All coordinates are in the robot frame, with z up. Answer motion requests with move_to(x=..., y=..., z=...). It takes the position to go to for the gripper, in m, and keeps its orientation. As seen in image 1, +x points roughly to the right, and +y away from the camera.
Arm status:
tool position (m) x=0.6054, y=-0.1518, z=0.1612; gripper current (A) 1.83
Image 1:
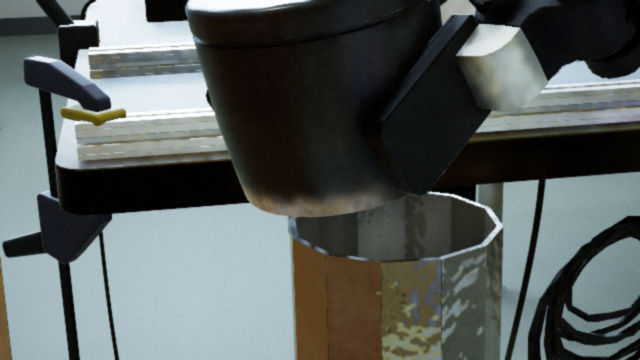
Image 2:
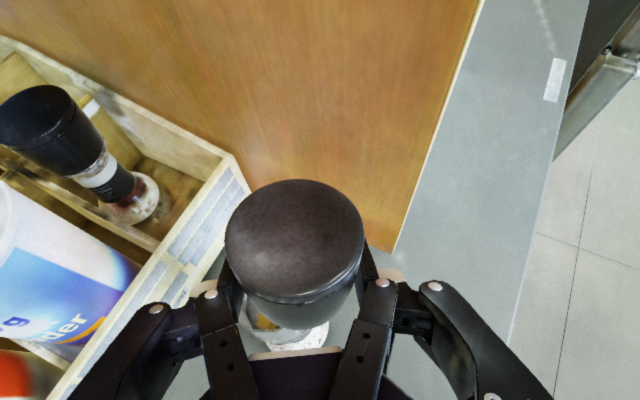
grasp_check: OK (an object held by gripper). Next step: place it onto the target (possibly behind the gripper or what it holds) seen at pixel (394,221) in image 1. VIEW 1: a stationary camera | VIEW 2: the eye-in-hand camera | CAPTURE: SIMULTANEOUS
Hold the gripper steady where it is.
move_to(x=0.6054, y=-0.1518, z=0.1612)
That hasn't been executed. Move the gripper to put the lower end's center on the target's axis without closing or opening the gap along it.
move_to(x=0.6143, y=-0.1689, z=0.1612)
